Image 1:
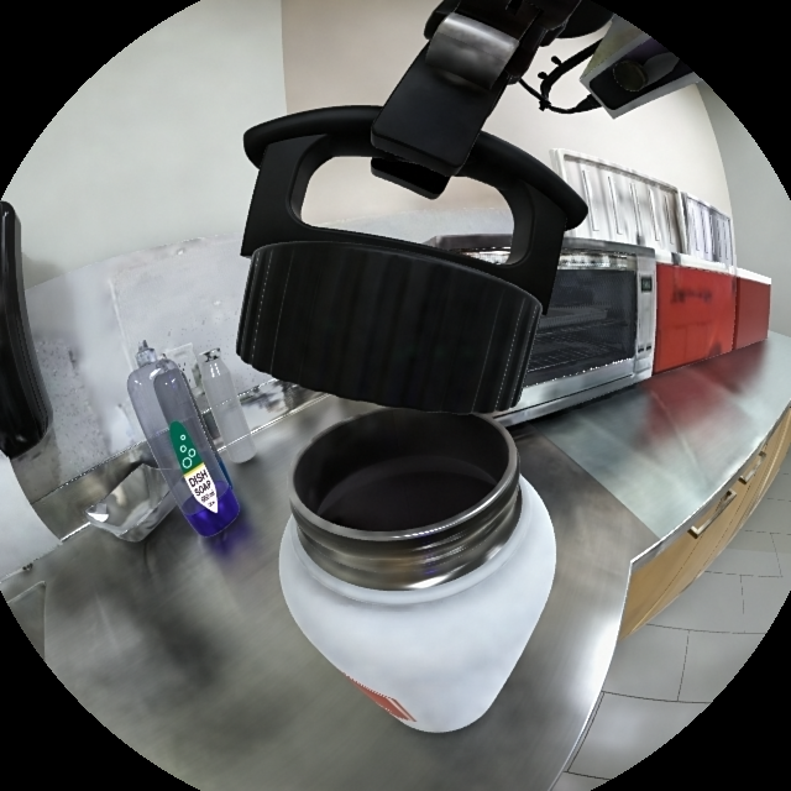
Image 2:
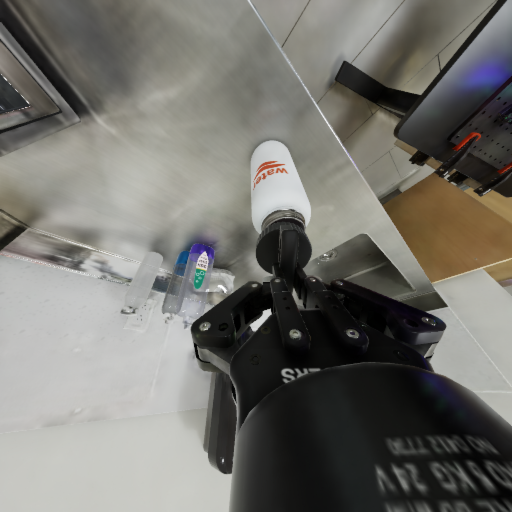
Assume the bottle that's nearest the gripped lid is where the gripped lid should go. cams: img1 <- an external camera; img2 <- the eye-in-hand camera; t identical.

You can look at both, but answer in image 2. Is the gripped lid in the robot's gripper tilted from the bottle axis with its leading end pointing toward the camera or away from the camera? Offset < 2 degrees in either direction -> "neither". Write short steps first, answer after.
If it were straight, the gripped lid would be seen about 50° from end-on
It's seen about 29° from end-on
Its rear end leans 50 - 29 = 21° toward the camera, so its leading end points away from the camera
=> away
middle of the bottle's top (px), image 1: (398, 449)
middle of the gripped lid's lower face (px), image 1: (379, 362)
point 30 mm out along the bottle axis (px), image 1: (378, 332)
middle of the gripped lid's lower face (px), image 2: (281, 246)
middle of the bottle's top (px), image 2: (284, 234)
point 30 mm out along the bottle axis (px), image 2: (287, 250)
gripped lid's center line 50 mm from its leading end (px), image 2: (286, 268)
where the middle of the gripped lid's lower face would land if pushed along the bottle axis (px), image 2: (279, 234)
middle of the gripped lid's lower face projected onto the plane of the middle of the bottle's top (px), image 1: (393, 438)
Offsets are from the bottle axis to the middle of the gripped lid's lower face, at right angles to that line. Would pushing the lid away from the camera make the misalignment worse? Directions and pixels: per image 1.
Yes
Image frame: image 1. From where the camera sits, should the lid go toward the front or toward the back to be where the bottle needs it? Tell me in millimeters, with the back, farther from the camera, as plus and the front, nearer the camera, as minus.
-6.0 mm
